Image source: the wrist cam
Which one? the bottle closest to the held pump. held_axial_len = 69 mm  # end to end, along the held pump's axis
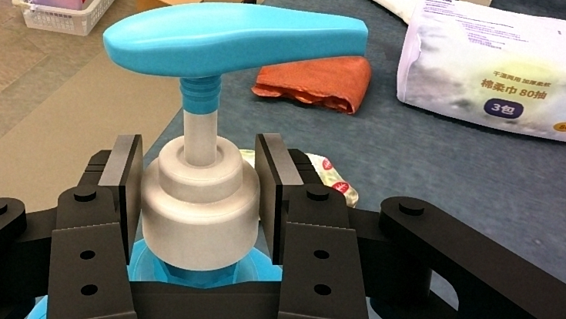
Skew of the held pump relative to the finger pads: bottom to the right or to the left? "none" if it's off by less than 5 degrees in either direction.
none
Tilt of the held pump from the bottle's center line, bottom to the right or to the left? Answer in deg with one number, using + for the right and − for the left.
1.9
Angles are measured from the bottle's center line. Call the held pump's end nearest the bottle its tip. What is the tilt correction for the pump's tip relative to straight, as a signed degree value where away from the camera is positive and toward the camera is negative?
+10.1°
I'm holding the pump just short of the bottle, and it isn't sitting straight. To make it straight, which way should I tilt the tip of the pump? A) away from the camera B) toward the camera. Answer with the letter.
A
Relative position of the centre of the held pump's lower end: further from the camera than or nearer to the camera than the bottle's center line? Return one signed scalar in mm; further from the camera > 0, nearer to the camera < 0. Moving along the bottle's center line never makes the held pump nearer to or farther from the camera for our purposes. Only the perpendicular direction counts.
-4.3
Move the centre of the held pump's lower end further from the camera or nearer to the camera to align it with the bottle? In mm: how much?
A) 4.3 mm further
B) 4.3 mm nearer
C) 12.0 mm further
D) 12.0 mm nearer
A
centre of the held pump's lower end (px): [200, 226]
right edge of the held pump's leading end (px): [257, 227]
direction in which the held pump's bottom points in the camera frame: [0.01, 0.87, 0.48]
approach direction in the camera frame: [-0.01, 0.78, 0.63]
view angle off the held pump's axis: 46.8 degrees
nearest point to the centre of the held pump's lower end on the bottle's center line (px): [199, 214]
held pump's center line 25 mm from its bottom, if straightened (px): [202, 170]
